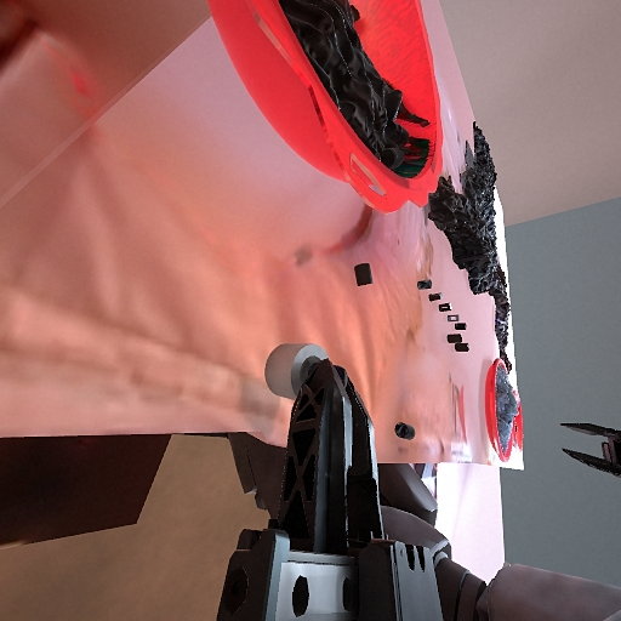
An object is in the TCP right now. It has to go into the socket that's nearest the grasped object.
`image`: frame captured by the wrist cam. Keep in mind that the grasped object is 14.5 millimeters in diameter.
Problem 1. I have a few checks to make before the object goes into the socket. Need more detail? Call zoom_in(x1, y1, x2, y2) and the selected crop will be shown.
zoom_in(260, 290, 390, 420)
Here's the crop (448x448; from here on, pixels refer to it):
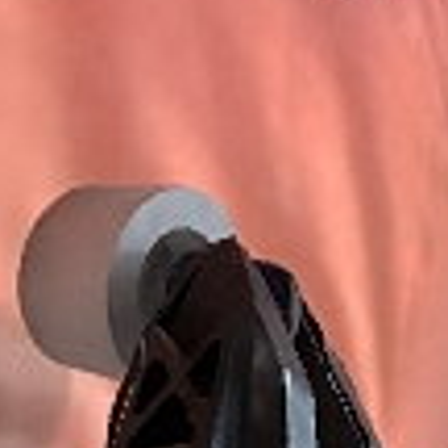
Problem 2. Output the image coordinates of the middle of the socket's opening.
[181, 287]
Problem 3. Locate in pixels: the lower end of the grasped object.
[194, 292]
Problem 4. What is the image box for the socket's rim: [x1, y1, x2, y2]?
[138, 227, 221, 348]
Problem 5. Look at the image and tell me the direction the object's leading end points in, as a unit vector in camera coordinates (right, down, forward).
[-0.69, 0.03, 0.72]
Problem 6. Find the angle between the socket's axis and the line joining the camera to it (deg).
45
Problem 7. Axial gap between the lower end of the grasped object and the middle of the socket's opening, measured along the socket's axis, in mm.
1.2 mm
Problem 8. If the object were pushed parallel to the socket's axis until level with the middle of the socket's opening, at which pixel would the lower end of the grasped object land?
[189, 291]
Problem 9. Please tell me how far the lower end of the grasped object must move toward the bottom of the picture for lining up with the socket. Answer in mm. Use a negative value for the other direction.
-0.5
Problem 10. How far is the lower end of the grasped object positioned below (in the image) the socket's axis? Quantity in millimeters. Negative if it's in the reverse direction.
+0.5
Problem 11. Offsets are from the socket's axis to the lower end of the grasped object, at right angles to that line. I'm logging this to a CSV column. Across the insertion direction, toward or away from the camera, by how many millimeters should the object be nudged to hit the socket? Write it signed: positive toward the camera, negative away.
2.2
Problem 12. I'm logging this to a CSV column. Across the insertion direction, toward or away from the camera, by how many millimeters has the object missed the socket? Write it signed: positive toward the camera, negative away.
-2.2
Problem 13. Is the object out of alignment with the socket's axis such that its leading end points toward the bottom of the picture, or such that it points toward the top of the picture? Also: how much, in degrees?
3 degrees up
